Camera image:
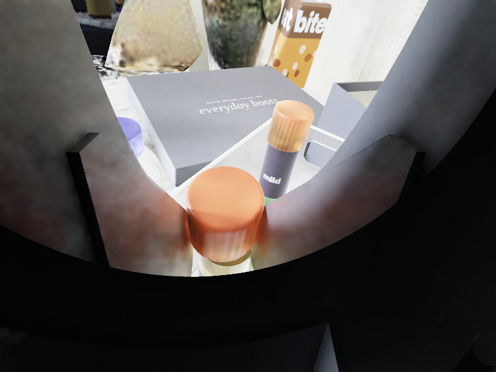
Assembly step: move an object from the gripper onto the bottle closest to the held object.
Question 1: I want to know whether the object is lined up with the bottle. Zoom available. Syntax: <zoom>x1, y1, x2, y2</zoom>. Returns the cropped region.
<zoom>150, 140, 300, 290</zoom>
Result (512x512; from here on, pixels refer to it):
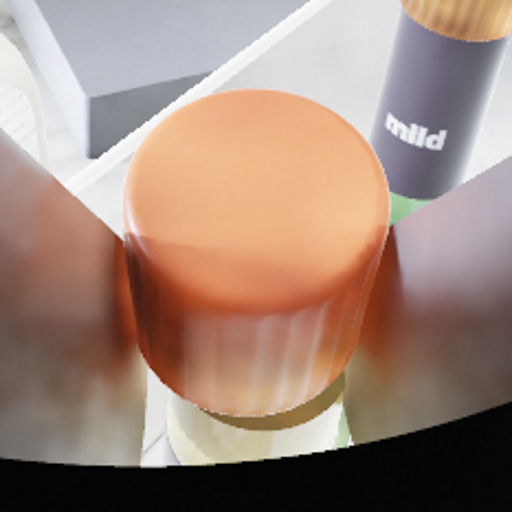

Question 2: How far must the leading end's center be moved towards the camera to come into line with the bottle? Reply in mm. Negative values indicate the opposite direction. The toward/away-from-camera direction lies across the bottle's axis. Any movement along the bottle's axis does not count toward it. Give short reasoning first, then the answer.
Leading end at (248, 306), bottle at (262, 349)
Gap along the axis ≈ 10.8 mm
Pushed straight on, it lands at (241, 367)
Its miss has a component of 19.8 px nearer to the camera
Scale that way ≈ 7.51 px/mm
Offset = 19.8 / 7.51 = 2.6 mm
=> -2.6

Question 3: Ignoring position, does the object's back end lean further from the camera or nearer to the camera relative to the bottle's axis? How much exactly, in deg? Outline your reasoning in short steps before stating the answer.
Leading end at (248, 306)
20 mm back along its center line: (258, 198)
If it were straight, that would be at (264, 168)
The difference has a component of 28.0 px nearer to the camera
At about 8.04 px/mm, that's 28.0 / 8.04 = 3.5 mm
Its back end leans asin(3.5 / 20) = 10° that way, so its leading end points further from the camera
=> 10° nearer
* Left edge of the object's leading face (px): (133, 293)
